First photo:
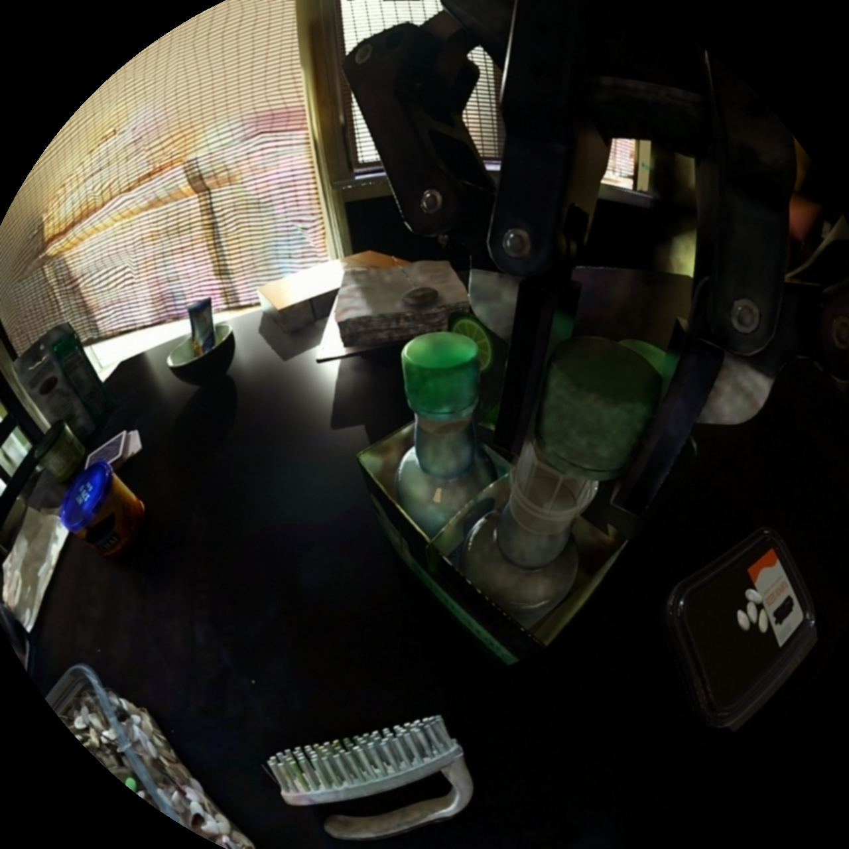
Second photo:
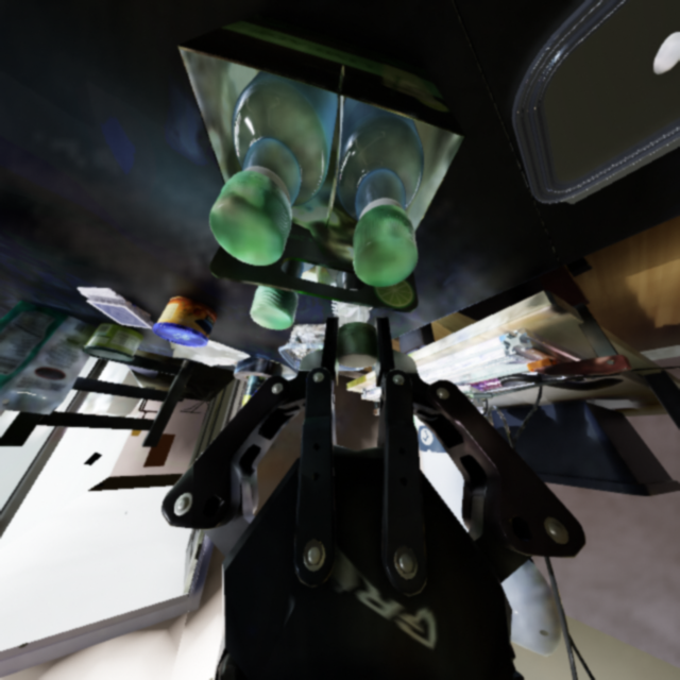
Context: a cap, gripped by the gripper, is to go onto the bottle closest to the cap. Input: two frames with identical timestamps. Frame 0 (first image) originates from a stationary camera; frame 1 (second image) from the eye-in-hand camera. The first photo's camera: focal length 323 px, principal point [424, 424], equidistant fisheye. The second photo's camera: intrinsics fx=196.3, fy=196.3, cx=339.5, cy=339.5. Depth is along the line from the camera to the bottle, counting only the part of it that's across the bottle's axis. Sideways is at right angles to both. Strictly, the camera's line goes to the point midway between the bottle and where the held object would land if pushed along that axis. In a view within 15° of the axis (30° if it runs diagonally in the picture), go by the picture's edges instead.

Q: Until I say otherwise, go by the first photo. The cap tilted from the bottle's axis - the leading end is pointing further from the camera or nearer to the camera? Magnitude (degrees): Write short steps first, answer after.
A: If it were straight, the cap would be seen about 48° from end-on
It's seen about 48° from end-on
Its tail end leans 48 - 48 = 0°
=> 0°
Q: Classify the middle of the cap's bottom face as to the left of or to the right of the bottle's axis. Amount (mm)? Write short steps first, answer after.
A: Leading end at [585, 438], bottle at [565, 445]
Gap along the axis ≈ 3.0 mm
Pushed straight on, it lands at [581, 446]
Its miss has a component of 16.1 px to the right
Scale that way ≈ 4.09 px/mm
Offset = 16.1 / 4.09 = 3.9 mm
=> Right, 3.9 mm
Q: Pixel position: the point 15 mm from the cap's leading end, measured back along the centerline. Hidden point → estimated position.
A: [603, 386]
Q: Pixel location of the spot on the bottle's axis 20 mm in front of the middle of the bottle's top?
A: [586, 375]
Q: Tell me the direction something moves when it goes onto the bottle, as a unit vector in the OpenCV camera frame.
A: [0.07, 0.72, 0.68]
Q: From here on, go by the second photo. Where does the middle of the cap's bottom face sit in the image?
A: [357, 332]
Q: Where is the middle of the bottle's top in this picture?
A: [351, 329]
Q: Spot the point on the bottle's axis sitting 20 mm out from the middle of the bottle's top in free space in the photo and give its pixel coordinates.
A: [350, 357]
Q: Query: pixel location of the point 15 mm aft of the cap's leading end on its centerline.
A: [357, 353]
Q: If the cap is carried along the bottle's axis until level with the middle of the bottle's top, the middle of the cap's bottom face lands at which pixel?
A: [357, 328]
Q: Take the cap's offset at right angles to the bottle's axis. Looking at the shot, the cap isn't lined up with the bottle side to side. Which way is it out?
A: Right
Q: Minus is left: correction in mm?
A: -3.8 mm
